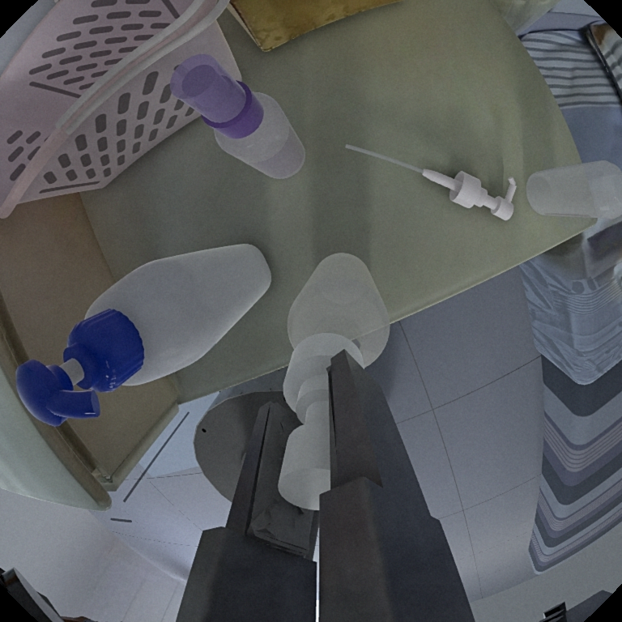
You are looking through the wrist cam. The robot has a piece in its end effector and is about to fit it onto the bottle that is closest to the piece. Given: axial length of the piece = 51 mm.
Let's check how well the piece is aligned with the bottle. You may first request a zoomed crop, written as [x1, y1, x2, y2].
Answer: [200, 230, 460, 490]
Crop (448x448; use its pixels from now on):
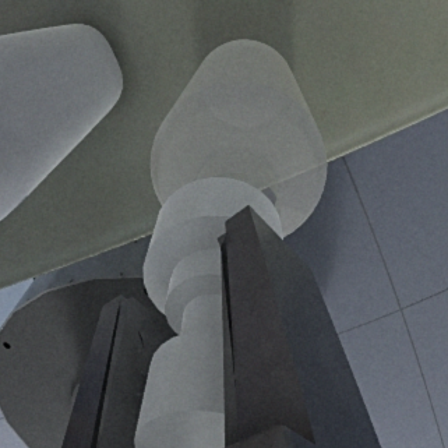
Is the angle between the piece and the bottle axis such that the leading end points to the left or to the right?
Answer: left
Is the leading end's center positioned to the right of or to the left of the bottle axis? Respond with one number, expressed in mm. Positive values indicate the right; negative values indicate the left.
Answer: -3
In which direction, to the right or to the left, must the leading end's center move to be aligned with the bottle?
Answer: right
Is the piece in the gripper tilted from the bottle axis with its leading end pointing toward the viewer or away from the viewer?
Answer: toward
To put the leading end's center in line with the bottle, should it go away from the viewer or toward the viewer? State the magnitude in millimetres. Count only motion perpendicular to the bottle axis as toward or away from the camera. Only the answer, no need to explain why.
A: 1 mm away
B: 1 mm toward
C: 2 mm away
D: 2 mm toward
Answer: D
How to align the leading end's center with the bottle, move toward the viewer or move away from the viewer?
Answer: toward
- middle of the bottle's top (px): (236, 189)
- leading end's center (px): (218, 233)
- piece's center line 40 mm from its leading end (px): (211, 392)
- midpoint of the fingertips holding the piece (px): (204, 294)
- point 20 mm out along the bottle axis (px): (233, 230)
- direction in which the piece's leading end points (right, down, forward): [0.07, -0.37, 0.93]
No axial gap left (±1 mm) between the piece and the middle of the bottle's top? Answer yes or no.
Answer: no
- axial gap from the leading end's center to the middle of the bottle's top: 18 mm
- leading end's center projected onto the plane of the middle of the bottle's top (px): (223, 195)
